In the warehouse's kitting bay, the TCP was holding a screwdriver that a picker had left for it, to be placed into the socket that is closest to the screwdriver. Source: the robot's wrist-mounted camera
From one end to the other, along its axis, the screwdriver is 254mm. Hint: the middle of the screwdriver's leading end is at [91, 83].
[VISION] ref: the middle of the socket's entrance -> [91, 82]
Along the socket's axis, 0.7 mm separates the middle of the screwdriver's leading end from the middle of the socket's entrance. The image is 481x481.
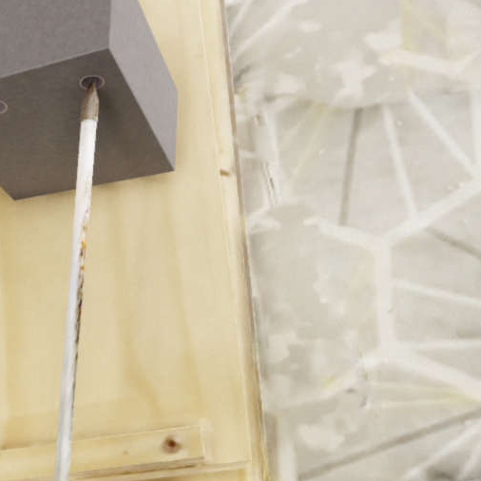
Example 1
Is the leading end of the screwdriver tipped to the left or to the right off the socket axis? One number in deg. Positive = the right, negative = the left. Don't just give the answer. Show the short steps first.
Leading end at [91, 83]
50 mm back along its center line: [83, 238]
If it were straight, that would be at [83, 233]
The difference has a component of 0.4 px to the right
At about 3.2 px/mm, that's 0.4 / 3.2 = 0.1 mm
Its rear end leans asin(0.1 / 50) = 0° that way
So: 0
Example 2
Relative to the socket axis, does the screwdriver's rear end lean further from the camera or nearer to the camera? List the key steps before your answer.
If it were straight, the screwdriver would be seen about 56° from end-on
It's seen about 61° from end-on
Its rear end leans 61 - 56 = 5° further from the camera, so its leading end points nearer to the camera
So: further
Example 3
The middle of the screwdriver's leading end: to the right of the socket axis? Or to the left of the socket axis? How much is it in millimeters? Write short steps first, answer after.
Leading end at [91, 83], socket at [91, 82]
Gap along the axis ≈ 0.7 mm
Pushed straight in, it lands at [91, 81]
Its miss has a component of 0.1 px to the left
Scale that way ≈ 3.15 px/mm
Offset = 0.1 / 3.15 = 0.0 mm
So: 0.0 mm
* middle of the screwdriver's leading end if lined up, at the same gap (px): [91, 84]
